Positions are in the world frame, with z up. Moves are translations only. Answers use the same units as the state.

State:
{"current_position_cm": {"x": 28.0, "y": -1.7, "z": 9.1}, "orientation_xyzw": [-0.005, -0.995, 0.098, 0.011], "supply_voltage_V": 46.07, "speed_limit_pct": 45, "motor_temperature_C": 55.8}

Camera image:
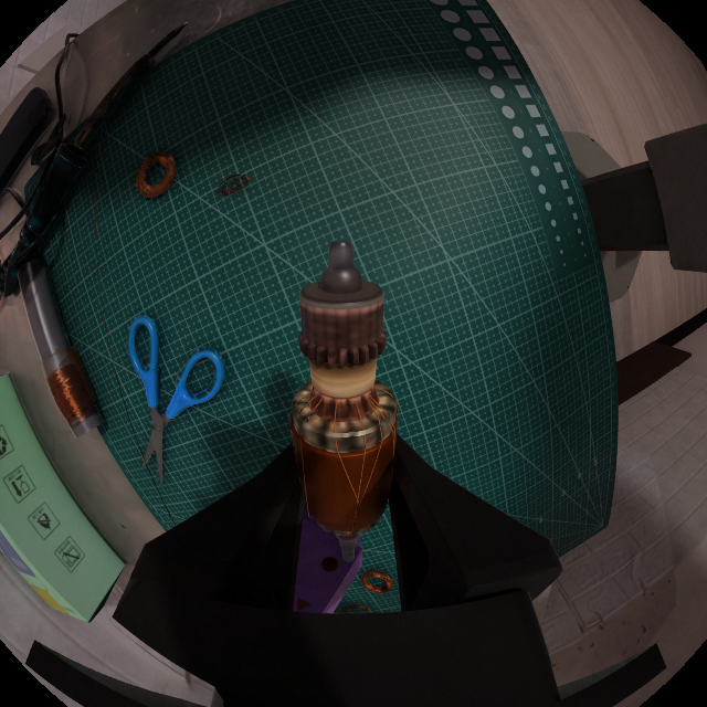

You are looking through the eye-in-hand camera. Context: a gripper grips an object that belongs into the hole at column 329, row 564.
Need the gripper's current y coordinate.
-1.7
